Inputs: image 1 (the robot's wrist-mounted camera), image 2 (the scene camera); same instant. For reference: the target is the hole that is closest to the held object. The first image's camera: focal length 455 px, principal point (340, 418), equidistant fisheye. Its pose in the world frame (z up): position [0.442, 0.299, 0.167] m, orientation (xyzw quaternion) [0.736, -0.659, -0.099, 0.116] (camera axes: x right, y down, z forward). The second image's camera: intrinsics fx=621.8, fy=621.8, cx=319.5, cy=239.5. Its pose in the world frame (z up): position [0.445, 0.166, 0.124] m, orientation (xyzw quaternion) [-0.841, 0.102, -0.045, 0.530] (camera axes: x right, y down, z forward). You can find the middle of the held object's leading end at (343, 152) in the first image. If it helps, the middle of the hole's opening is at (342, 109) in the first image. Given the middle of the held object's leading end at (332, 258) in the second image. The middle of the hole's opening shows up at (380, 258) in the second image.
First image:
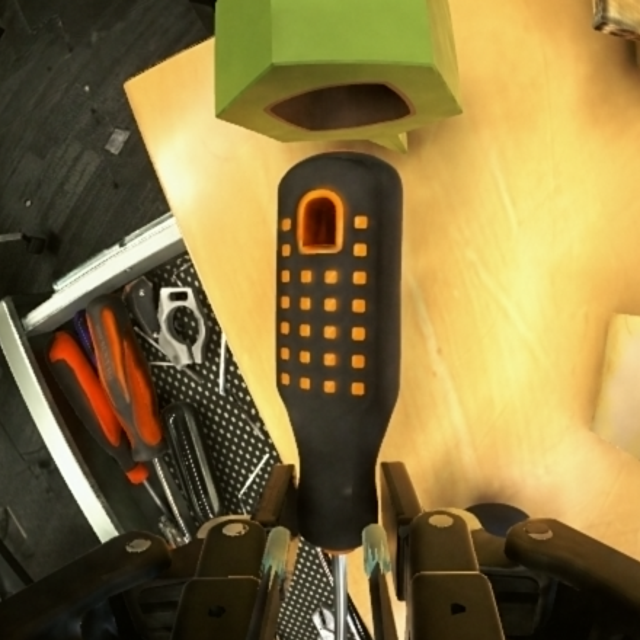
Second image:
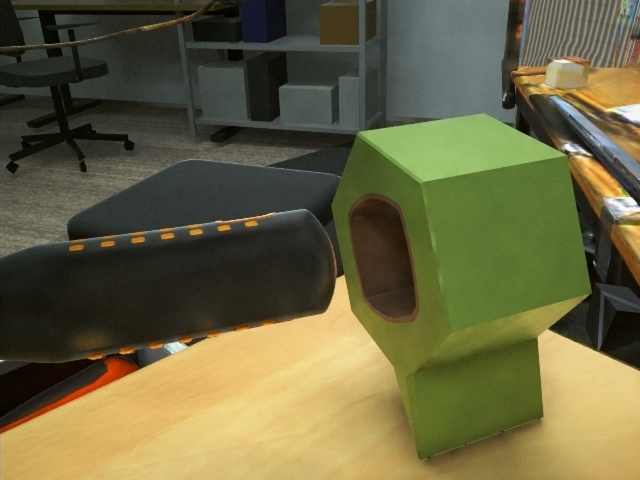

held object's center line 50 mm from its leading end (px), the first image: (341, 345)
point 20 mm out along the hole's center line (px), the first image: (346, 179)
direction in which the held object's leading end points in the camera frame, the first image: [0.01, -0.96, -0.28]
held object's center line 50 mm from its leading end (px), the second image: (125, 293)
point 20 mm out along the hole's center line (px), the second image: (308, 274)
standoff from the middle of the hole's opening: 13.3 mm
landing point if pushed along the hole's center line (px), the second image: (379, 248)
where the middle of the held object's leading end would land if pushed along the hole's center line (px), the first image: (340, 106)
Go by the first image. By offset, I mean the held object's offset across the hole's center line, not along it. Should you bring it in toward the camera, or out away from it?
Out away from it
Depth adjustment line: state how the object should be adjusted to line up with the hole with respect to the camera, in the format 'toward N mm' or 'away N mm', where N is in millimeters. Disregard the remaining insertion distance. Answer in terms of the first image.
away 2.7 mm
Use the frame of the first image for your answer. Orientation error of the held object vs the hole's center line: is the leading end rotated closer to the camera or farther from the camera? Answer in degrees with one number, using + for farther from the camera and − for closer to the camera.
1
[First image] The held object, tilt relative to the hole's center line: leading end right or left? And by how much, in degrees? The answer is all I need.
right, 4 degrees
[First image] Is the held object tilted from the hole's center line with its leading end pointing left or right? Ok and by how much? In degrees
right, 4 degrees
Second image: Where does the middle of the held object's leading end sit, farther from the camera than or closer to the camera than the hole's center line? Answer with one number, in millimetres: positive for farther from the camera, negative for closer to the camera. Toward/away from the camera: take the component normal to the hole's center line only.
-0.9
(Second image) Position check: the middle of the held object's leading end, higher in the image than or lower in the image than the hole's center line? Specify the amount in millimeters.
higher, 2.6 mm
